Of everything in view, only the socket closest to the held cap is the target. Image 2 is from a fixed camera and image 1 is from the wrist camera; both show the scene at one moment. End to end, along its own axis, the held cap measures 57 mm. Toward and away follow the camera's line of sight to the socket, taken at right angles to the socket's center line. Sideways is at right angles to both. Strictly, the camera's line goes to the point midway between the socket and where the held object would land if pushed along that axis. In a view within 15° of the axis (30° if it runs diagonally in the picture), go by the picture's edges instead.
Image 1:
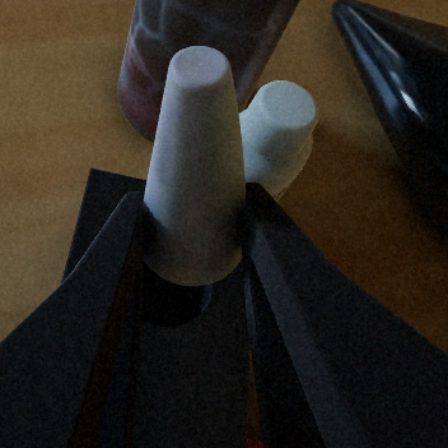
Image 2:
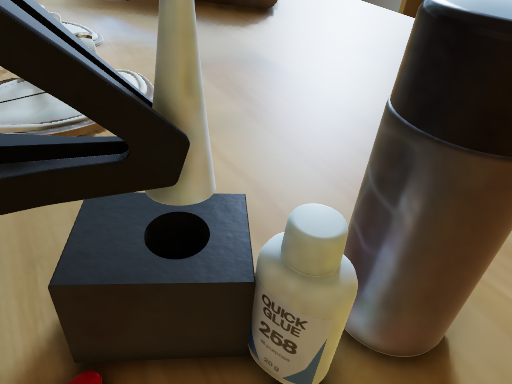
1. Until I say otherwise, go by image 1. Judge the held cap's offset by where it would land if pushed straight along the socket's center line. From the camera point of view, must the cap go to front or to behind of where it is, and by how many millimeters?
To front, 2 mm
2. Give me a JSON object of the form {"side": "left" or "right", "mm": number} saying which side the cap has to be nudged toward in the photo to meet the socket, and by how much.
{"side": "left", "mm": 1}
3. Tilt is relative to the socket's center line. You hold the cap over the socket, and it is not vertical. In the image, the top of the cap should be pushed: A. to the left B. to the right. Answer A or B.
B
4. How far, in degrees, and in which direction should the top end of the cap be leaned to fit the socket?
11° to the right
